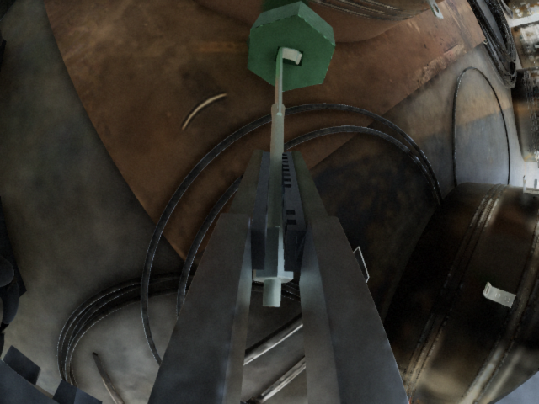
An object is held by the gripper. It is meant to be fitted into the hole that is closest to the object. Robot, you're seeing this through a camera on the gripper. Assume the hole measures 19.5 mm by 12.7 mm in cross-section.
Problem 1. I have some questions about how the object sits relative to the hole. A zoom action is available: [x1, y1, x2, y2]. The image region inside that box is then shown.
[230, 0, 330, 100]
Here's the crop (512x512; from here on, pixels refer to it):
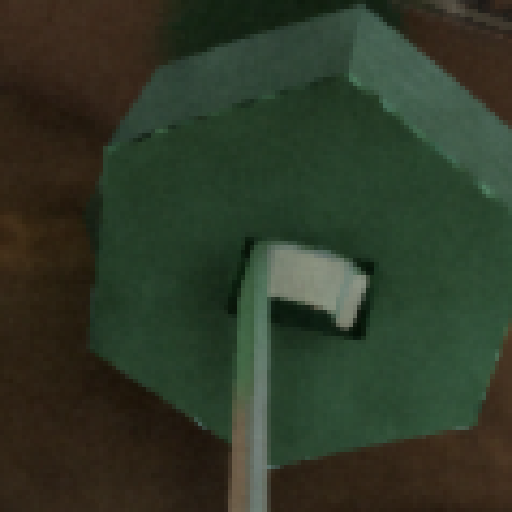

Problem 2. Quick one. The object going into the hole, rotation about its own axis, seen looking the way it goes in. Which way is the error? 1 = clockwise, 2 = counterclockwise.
1

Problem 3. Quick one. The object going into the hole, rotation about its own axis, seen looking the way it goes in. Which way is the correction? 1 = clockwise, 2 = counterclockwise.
2

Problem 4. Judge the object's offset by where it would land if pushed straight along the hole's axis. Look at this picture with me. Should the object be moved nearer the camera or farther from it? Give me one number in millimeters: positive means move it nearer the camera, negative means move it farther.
-4 mm

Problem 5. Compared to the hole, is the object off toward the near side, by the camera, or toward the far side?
Toward the near side, 4 mm.

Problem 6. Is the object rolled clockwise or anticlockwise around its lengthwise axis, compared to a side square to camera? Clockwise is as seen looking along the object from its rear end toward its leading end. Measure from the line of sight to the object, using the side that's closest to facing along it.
clockwise

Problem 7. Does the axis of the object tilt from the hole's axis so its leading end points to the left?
yes

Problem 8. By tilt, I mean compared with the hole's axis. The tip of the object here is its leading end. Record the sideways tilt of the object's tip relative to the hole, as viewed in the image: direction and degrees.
Left, 6°

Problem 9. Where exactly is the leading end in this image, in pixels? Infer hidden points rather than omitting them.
(301, 270)

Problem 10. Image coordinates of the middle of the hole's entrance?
(302, 289)

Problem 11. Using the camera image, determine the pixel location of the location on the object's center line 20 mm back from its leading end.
(304, 342)

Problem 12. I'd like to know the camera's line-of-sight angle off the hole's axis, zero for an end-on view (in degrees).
27

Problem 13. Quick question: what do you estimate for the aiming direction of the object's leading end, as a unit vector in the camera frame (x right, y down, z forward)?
[0.04, -0.88, 0.47]

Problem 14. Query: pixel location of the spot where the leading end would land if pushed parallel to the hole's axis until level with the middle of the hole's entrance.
(302, 266)

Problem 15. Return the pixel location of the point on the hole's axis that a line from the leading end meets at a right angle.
(301, 293)

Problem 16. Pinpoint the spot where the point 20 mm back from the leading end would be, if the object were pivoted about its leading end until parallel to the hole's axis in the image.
(286, 340)
